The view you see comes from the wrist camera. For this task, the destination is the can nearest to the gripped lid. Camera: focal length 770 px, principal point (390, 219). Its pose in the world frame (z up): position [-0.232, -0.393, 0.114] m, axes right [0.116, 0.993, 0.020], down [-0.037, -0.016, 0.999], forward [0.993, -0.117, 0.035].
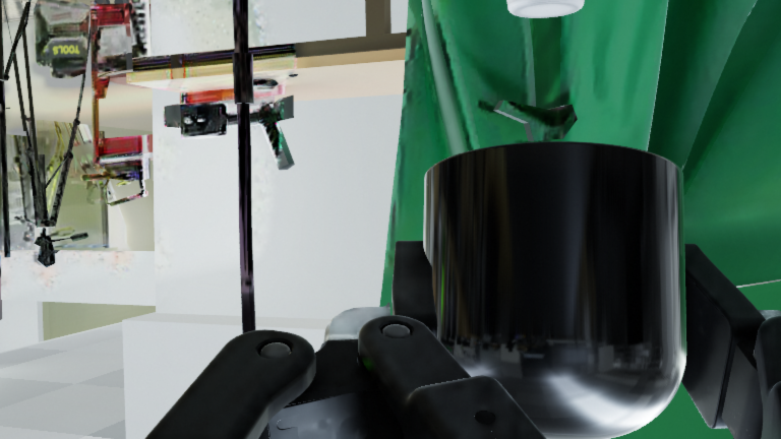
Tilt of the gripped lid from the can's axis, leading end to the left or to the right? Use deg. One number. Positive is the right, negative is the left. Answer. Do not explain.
1

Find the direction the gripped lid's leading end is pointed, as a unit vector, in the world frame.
[0.26, 0.04, -0.96]

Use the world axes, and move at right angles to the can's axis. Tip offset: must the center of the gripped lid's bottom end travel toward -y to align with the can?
Yes

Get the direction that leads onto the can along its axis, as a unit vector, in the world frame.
[0.00, 0.00, -1.00]

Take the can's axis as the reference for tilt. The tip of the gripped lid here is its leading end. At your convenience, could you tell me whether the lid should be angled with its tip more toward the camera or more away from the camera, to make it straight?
Toward

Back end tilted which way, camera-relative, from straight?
Toward the camera.

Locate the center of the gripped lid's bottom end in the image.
(549, 181)

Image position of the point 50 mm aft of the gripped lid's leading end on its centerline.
(549, 423)

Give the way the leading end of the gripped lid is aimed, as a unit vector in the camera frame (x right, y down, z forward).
[0.05, -0.97, 0.22]

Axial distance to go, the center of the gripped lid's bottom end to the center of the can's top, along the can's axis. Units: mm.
35.5 mm

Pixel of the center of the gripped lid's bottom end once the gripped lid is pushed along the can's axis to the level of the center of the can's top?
(547, 13)

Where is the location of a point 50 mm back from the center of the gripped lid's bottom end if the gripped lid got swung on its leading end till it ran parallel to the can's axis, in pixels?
(552, 413)

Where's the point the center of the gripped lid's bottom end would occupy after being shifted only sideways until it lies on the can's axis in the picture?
(547, 181)
